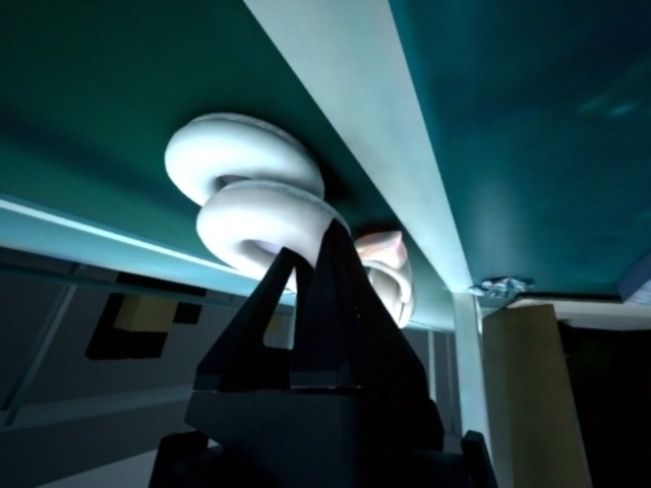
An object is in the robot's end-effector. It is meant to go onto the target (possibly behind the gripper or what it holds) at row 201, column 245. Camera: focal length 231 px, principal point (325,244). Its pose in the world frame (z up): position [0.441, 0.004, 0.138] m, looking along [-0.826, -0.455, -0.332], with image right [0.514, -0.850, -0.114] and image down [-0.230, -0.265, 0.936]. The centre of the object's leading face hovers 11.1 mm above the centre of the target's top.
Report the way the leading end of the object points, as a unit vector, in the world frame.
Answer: [-0.09, -0.15, -0.98]

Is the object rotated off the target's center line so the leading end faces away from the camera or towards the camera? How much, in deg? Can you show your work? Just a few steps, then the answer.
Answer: If it were straight, the object would be seen about 68° from end-on
It's seen about 61° from end-on
Its rear end leans 68 - 61 = 7° towards the camera, so its leading end points away from the camera
=> Away, 7°

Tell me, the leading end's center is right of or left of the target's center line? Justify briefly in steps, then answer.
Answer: Leading end at (284,227), target at (245,201)
Gap along the axis ≈ 11.1 mm
Pushed straight on, it lands at (287,212)
Its miss has a component of 43.5 px right
Scale that way ≈ 1.58 px/mm
Offset = 43.5 / 1.58 = 27.5 mm
=> Right

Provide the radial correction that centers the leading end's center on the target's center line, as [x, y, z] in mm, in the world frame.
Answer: [-3.8, 27.4, 0.0]

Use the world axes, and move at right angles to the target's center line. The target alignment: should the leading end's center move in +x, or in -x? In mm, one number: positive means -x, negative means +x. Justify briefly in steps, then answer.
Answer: Move right ≈ -27.6 mm, along [0.21, -0.98, 0.00]
Move away from the camera ≈ -2.0 mm, along [-0.98, -0.21, 0.00]
x: -27.6 × 0.21 + -2.0 × -0.98 = -3.8 mm
=> 3.8

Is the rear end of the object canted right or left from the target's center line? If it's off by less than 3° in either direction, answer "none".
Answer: Left

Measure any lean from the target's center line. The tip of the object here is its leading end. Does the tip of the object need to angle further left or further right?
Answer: Further left

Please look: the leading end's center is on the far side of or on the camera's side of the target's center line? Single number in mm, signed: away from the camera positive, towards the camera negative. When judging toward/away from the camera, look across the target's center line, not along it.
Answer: 2.0

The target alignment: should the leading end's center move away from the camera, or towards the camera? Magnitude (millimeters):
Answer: Towards, 2.0 mm

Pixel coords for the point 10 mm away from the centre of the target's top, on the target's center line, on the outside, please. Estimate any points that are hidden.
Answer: (241,215)

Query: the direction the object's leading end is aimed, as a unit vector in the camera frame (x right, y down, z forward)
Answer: [0.20, -0.86, 0.47]

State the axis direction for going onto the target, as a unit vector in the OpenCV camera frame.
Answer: [0.11, -0.94, 0.33]

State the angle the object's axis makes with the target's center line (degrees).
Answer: 10°
